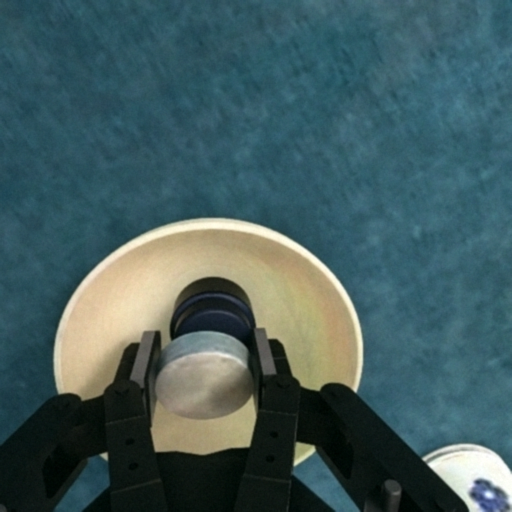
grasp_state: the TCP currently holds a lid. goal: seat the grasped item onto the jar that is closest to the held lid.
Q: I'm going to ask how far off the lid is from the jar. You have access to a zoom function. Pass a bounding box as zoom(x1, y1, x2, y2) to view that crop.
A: zoom(90, 280, 280, 470)
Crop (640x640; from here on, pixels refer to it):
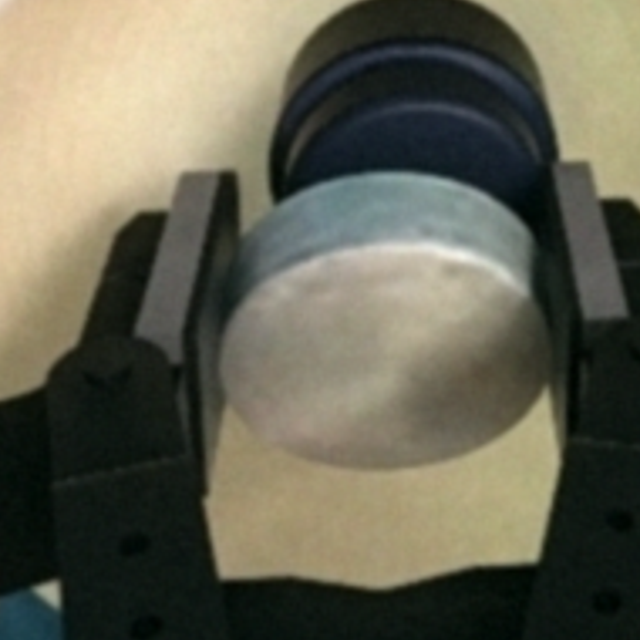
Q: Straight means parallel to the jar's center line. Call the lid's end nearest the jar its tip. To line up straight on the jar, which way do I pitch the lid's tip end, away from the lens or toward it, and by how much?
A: Away from the lens, 15°
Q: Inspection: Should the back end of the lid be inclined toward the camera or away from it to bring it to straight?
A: The back end should be inclined 15° toward the camera.
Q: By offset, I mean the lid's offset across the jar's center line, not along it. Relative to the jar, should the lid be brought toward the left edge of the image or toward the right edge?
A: It should be brought toward the right edge.
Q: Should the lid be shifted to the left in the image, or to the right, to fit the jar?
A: It should be shifted to the right.
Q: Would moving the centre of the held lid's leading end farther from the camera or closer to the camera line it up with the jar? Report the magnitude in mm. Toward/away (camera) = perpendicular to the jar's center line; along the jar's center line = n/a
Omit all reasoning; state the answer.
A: Closer, 5.5 mm
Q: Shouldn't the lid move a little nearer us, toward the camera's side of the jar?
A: Yes
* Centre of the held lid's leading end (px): [388, 287]
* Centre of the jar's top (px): [415, 218]
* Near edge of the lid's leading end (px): [388, 168]
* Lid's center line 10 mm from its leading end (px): [387, 350]
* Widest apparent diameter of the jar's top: 263 px
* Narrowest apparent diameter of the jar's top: 229 px
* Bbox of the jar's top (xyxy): [283, 100, 546, 330]
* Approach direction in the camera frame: [-0.10, -0.32, 0.94]
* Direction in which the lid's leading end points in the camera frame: [-0.09, -0.55, 0.83]
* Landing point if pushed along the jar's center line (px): [388, 256]
